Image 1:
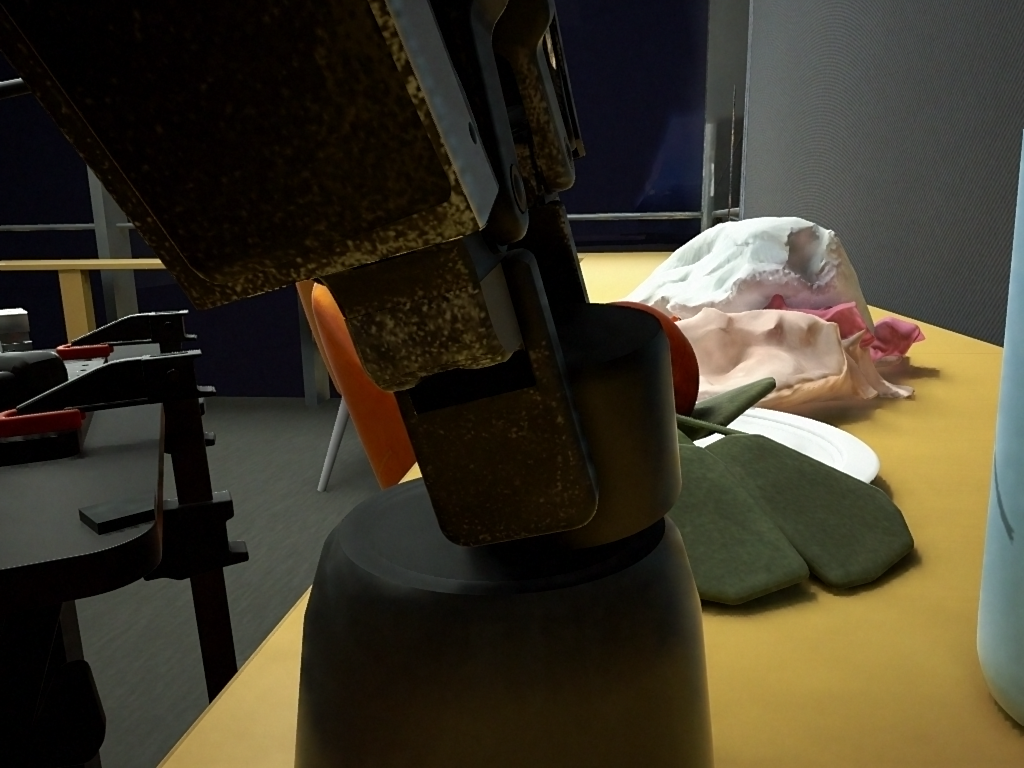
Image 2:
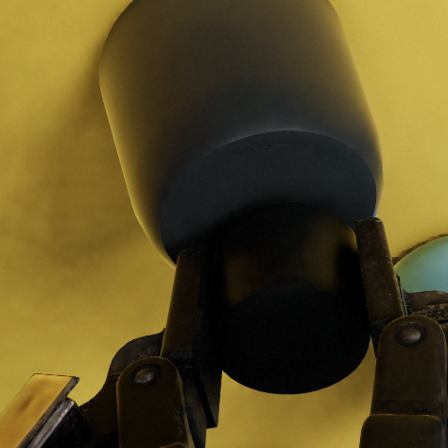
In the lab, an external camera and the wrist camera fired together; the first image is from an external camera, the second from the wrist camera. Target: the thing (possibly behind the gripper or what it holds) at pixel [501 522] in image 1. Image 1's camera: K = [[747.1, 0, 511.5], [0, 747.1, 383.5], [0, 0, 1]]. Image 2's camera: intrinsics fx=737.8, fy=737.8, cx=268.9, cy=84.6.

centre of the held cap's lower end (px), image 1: (567, 488)
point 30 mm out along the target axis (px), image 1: (497, 348)
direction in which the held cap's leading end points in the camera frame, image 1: [0.14, 0.93, 0.34]
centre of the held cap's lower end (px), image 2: (287, 258)
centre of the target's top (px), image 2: (269, 212)
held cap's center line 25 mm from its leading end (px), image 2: (292, 337)
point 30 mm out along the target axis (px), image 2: (296, 307)
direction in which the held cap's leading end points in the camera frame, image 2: [-0.02, -0.51, 0.86]
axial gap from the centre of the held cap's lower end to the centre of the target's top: 6.3 mm
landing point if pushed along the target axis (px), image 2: (282, 240)
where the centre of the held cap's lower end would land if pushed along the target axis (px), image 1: (567, 523)
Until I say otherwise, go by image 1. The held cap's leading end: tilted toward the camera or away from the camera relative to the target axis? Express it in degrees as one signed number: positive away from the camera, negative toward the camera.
8
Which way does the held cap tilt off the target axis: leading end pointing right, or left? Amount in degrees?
right, 7°
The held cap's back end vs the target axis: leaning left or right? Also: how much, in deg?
left, 7°
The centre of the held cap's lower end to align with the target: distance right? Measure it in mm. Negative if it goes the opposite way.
-11.2
